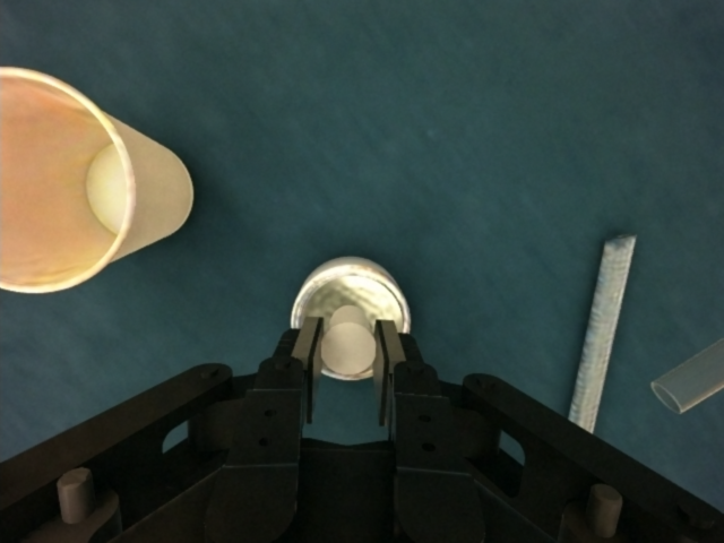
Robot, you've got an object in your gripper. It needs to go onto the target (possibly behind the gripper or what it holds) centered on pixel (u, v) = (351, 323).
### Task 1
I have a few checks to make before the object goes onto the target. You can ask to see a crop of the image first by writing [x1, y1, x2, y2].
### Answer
[220, 180, 460, 420]
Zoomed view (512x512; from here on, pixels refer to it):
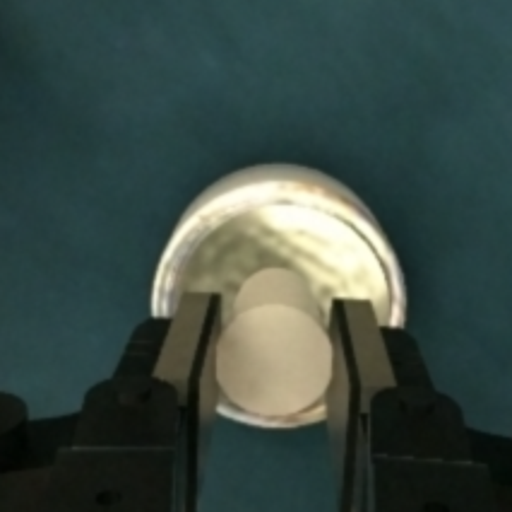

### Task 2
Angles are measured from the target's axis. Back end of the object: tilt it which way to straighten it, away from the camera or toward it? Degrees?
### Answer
Toward the camera, 7°

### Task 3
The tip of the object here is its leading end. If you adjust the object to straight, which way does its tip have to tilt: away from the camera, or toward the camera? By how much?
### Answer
Away from the camera, 7 degrees

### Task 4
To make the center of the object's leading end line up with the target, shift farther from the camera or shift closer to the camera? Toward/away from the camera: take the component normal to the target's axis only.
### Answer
Farther

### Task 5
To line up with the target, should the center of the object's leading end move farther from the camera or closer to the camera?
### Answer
Farther

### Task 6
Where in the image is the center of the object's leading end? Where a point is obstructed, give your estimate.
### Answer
(275, 302)

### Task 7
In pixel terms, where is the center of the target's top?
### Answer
(279, 307)

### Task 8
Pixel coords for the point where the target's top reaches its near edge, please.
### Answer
(274, 193)

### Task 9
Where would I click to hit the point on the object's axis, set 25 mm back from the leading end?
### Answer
(274, 360)

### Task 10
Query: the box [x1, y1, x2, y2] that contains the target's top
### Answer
[165, 194, 393, 415]

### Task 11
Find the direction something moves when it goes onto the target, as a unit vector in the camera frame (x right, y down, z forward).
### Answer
[-0.04, -0.16, 0.99]

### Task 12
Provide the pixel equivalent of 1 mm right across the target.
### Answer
4.2

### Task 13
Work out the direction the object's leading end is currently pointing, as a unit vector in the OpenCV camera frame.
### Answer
[-0.02, -0.28, 0.96]

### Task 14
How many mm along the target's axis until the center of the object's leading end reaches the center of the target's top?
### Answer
32 mm

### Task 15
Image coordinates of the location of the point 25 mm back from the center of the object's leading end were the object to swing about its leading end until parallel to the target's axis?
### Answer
(277, 343)

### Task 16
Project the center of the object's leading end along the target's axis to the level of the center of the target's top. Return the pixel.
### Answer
(273, 263)

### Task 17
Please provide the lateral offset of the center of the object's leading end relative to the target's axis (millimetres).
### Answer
11 mm

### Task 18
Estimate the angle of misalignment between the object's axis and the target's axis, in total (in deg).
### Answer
7°
